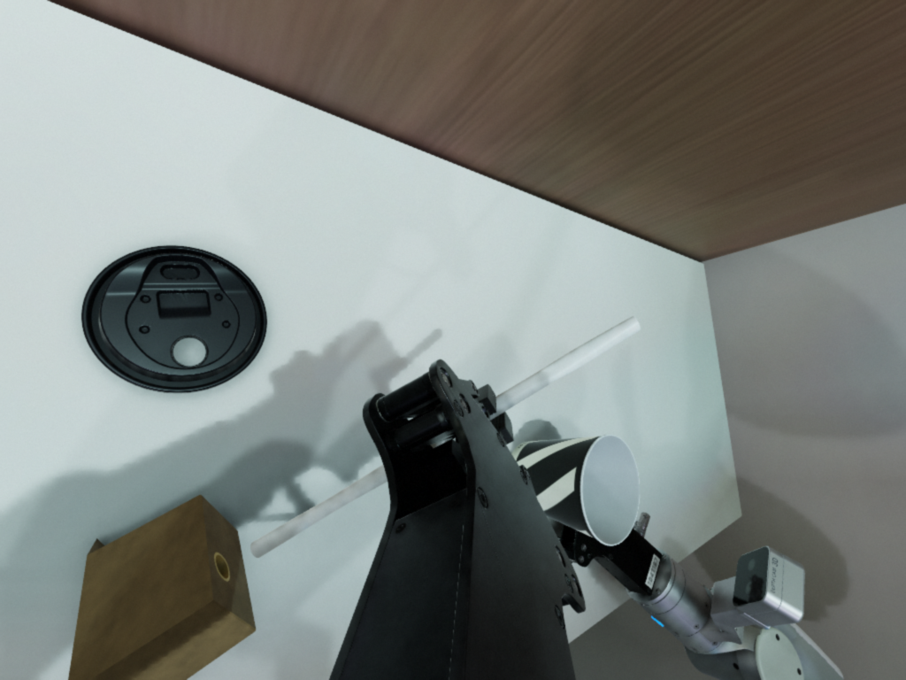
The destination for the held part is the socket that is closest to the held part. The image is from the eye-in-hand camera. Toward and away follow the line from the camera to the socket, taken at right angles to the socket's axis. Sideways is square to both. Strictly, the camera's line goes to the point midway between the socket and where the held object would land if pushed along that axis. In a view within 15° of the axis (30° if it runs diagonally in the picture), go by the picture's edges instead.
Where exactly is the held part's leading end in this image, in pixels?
(256, 549)

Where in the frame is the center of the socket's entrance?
(222, 566)

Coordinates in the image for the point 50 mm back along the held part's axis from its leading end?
(346, 496)

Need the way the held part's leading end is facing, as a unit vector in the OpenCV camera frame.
[-0.86, 0.52, 0.02]

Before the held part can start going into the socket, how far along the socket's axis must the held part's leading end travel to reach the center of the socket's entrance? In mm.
15 mm

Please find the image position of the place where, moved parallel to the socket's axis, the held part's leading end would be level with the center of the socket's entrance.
(223, 570)

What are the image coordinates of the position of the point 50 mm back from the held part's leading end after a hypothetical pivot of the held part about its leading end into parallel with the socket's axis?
(353, 488)

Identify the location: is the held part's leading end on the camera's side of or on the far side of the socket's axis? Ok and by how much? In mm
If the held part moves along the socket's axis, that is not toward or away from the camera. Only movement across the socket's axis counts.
camera's side, 1 mm

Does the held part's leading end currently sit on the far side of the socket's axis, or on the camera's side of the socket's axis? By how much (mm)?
camera's side, 1 mm

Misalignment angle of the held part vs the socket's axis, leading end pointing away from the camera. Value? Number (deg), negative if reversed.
24

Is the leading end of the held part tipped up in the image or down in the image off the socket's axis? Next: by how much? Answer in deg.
up, 1 degree
